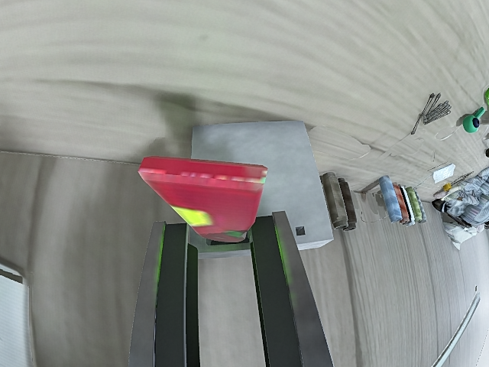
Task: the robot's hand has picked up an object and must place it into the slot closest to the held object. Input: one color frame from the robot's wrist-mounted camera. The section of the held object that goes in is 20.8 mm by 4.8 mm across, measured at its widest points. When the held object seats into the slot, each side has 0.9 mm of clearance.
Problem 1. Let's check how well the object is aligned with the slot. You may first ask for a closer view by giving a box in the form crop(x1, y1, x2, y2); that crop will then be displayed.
crop(170, 140, 310, 280)
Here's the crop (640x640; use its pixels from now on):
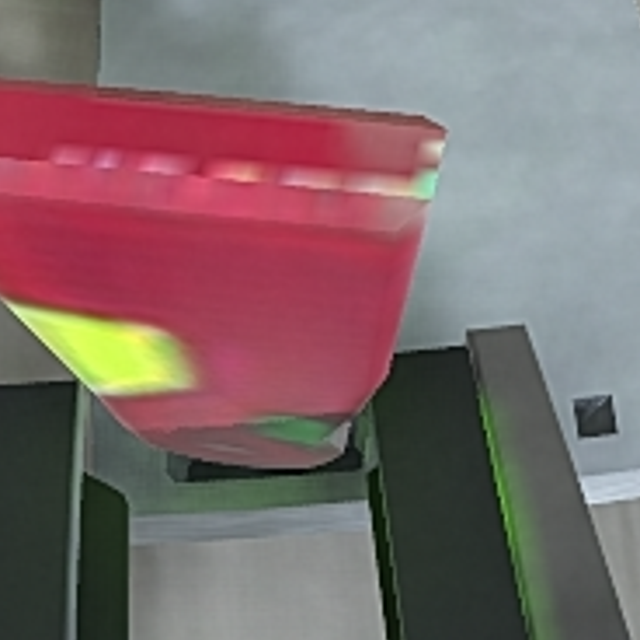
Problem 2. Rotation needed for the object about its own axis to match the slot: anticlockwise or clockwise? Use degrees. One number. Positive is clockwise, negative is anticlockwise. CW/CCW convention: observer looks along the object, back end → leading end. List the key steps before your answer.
Across its leading end, its midline runs from (201, 440) to (292, 450)
Matched to the slot, that would run from (201, 448) to (292, 442)
So it's rolled about 10° clockwise
Answer: -10
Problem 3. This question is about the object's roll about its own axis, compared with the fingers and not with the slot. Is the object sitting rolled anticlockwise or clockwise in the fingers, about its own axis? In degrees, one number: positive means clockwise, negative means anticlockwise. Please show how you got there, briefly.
Across its leading end, its midline runs from (201, 440) to (292, 450)
Square in the fingers, that would run from (201, 448) to (292, 441)
So it's rolled about 11° clockwise
Answer: +11
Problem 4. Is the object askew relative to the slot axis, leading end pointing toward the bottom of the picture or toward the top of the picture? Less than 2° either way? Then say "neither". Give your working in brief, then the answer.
Leading end at (246, 445)
50 mm back along its center line: (189, 301)
If it were straight, that would be at (189, 256)
The difference has a component of 44.9 px toward the bottom of the picture
At about 15.98 px/mm, that's 44.9 / 15.98 = 2.8 mm
Its back end leans asin(2.8 / 50) = 3° that way, so its leading end points toward the top of the picture
Answer: up
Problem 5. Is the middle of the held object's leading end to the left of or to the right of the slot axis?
left
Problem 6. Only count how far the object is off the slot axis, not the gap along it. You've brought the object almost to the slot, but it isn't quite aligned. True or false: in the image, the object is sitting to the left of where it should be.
True
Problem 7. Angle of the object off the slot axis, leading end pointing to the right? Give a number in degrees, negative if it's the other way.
0
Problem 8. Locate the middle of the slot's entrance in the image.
(267, 447)
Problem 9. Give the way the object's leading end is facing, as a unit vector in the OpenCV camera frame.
[-0.02, 0.39, 0.92]
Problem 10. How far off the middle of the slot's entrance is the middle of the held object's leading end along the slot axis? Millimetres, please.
Unclear when looking along the axis: about 0 to 9 mm. A look from the side would help.
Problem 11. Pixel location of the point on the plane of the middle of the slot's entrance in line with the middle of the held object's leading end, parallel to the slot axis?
(248, 452)
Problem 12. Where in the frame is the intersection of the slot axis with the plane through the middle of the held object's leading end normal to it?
(266, 441)
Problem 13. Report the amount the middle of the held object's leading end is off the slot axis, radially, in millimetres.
2.1 mm
